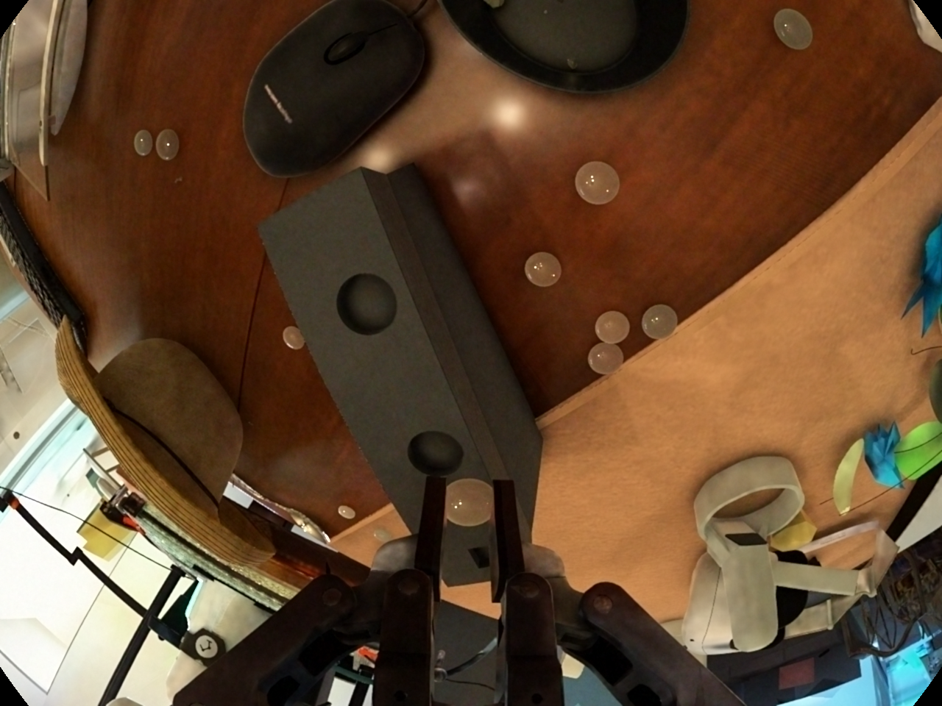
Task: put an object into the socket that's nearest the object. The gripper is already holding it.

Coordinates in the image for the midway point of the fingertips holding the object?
(468, 495)

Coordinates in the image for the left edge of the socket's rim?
(407, 448)

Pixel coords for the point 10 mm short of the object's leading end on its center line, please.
(468, 514)

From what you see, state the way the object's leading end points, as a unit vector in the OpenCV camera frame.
[0.01, -0.35, 0.93]

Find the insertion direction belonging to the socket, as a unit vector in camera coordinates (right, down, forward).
[0.08, -0.34, 0.94]

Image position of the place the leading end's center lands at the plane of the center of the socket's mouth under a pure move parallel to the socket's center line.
(473, 462)

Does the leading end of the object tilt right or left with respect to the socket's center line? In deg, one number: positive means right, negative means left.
-4

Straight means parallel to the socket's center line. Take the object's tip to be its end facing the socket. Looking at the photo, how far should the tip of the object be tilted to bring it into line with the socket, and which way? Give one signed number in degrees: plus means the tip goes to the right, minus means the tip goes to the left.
4°

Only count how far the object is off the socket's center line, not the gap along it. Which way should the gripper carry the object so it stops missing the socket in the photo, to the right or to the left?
It should carry it to the left.

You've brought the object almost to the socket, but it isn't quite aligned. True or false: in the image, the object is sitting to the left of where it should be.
False

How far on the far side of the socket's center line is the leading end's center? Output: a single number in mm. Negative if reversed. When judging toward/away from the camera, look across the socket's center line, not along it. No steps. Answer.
0

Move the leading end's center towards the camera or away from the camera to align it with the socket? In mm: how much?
0 mm
